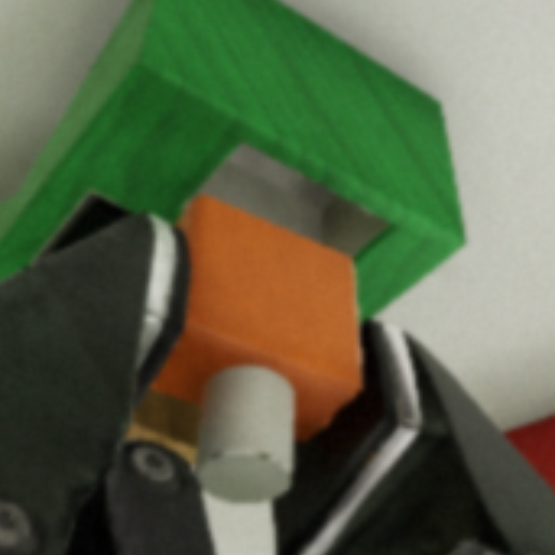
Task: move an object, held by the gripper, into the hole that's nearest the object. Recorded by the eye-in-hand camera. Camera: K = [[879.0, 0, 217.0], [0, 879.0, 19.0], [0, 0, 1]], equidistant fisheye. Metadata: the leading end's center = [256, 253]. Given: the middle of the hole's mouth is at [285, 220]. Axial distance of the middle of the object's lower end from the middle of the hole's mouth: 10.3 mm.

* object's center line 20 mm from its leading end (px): [250, 366]
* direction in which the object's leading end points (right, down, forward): [0.07, -0.44, 0.90]
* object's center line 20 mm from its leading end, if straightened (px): [247, 378]

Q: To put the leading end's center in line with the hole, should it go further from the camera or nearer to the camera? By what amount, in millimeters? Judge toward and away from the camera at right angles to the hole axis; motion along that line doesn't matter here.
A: 3.9 mm further

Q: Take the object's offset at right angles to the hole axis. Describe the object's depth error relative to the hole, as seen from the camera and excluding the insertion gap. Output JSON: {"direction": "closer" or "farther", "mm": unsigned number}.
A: {"direction": "closer", "mm": 3.9}

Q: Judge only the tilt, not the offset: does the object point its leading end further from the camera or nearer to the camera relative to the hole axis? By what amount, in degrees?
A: 6° further

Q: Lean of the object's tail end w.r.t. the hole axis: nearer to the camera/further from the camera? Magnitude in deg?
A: 6° nearer

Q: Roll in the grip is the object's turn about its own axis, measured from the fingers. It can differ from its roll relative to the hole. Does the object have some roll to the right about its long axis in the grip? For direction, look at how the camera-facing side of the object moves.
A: no

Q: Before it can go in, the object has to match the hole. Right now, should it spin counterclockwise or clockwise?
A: clockwise

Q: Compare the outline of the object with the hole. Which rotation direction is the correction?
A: Clockwise
